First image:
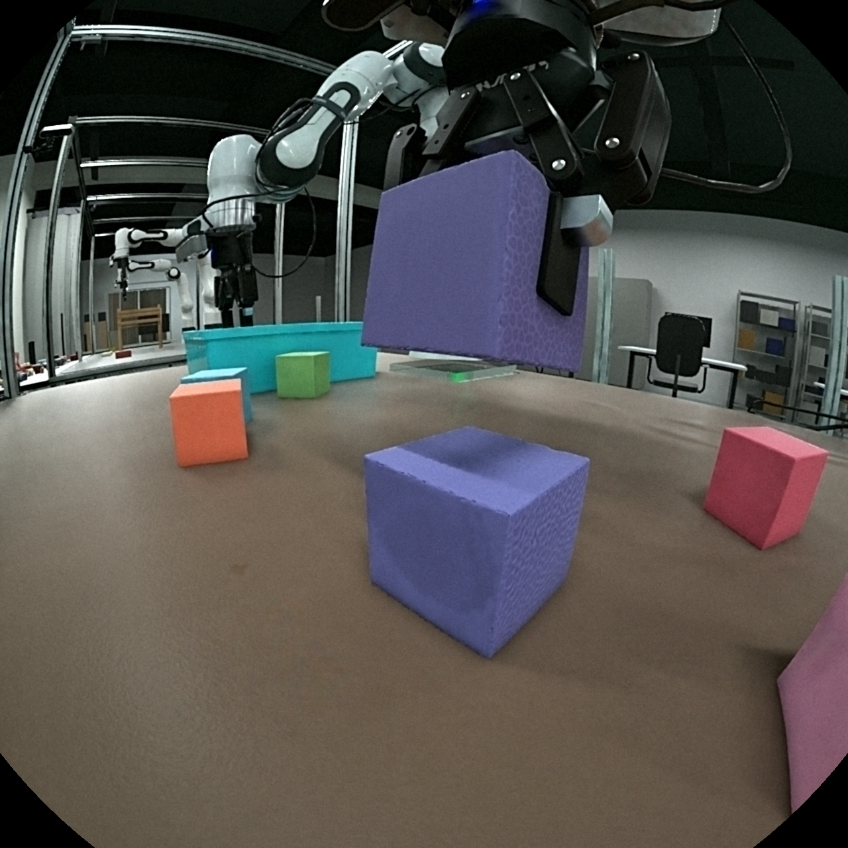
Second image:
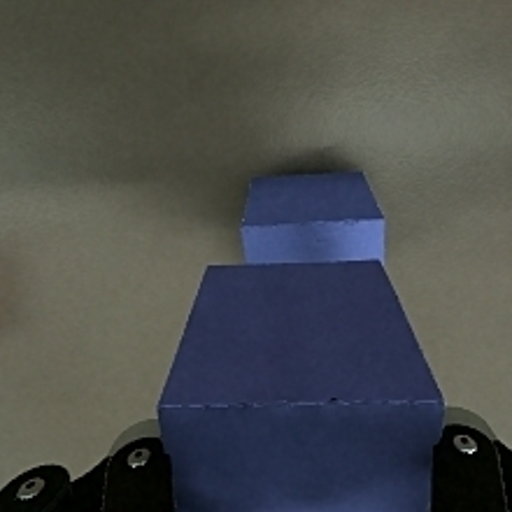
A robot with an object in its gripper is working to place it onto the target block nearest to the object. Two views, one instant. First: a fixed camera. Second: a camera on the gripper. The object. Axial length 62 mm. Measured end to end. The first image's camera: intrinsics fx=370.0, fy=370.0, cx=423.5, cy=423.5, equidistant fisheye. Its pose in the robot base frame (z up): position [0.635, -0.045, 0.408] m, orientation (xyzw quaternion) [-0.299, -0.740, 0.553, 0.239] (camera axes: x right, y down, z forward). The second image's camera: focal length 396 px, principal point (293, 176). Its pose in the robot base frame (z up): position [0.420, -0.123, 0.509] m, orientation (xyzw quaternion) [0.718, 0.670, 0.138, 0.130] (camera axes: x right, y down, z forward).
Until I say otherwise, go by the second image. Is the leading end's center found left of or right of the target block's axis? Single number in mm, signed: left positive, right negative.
9.5
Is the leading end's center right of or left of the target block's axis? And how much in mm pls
9.5 mm left
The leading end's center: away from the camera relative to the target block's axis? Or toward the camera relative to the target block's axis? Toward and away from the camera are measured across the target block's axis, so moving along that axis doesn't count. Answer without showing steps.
Toward
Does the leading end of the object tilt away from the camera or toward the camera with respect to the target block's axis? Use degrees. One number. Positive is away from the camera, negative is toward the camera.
6.9
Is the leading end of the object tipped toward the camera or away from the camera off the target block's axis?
Away
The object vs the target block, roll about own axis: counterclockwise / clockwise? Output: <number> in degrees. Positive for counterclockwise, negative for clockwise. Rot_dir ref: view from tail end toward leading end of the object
-1.1
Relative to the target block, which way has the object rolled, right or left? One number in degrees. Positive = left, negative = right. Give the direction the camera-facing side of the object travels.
-1.1
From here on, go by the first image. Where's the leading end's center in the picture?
(473, 358)
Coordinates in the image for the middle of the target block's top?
(482, 456)
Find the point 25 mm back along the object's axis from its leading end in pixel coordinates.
(481, 291)
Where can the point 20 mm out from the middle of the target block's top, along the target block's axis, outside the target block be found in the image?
(486, 402)
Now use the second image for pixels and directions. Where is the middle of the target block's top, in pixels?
(316, 283)
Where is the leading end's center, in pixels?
(297, 333)
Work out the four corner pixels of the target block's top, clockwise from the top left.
(239, 228), (386, 218), (383, 332), (254, 340)
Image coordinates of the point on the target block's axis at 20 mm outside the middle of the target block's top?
(320, 314)
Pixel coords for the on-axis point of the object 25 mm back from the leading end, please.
(299, 385)
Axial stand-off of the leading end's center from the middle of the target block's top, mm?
34.2 mm
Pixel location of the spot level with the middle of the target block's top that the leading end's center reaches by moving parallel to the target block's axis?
(294, 277)
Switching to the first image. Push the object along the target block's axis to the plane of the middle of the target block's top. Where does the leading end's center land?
(468, 447)
